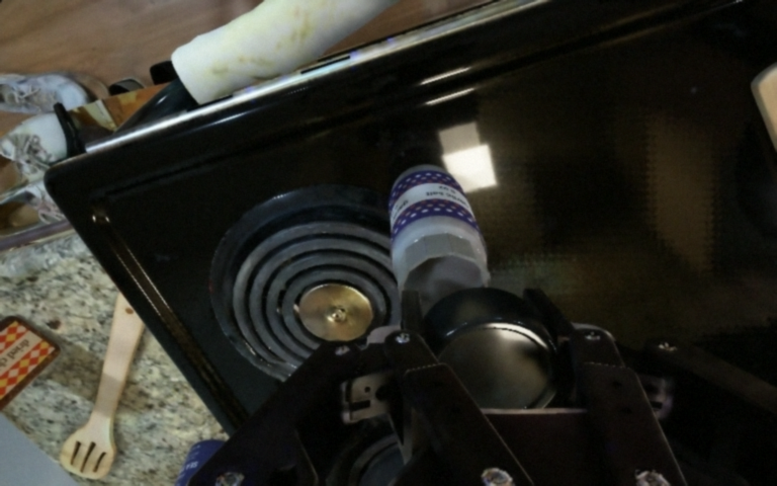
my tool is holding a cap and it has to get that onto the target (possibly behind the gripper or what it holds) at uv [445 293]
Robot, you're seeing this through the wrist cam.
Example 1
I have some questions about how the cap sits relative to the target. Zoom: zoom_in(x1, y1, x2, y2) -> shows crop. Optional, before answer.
zoom_in(340, 180, 600, 440)
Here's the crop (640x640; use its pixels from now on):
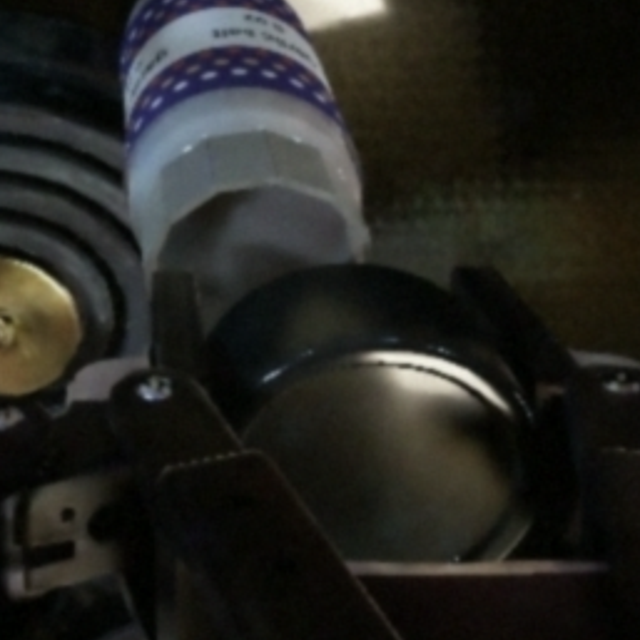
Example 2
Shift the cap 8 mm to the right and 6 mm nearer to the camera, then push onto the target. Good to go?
Not yet. That move goes the wrong way. Tilt the cap's back end 5.8 deg further from the camera, pivoting on its leading end. Move the cap 8 mm to the left and 6 mm nearer to the camera. Then push it straight on.
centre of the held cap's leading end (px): (340, 389)
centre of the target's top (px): (258, 277)
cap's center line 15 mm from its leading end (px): (362, 455)
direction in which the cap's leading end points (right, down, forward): [0.01, -0.38, 0.93]
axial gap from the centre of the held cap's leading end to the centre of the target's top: 23 mm
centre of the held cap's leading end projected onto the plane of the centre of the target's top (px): (313, 296)
